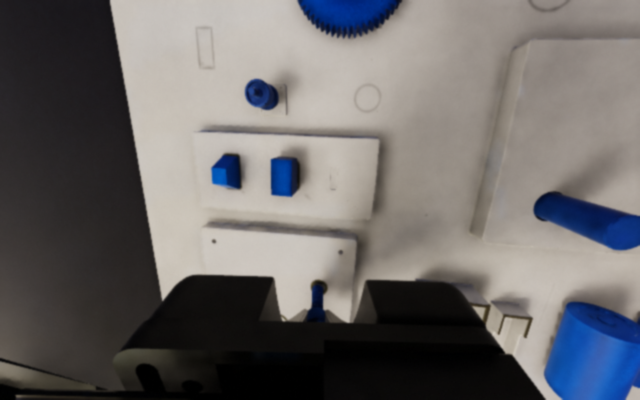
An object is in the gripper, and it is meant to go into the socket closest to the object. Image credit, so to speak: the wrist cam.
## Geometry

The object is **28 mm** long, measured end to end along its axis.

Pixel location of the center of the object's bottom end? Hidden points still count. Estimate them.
(317, 288)

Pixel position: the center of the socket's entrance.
(319, 287)

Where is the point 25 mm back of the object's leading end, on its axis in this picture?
(316, 320)

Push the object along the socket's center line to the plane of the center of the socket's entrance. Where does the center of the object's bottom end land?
(318, 287)

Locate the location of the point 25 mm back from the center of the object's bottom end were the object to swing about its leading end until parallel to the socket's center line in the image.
(312, 314)

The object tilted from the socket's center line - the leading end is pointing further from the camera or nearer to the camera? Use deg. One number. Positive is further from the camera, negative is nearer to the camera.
-9

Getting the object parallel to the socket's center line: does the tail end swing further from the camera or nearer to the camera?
Nearer

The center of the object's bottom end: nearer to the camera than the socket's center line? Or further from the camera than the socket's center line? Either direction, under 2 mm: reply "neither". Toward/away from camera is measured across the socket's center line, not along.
neither

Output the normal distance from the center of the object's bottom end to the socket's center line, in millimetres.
1 mm
